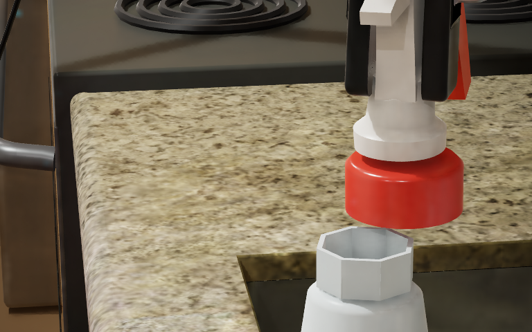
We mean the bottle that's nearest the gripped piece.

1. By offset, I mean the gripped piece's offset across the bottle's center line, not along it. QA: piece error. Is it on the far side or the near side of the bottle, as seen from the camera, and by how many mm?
Far side, 15 mm
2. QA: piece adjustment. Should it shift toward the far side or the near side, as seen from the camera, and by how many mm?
Near side, 15 mm
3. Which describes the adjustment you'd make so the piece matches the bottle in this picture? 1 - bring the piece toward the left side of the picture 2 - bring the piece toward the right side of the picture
1
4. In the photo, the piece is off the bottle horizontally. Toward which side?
The right side
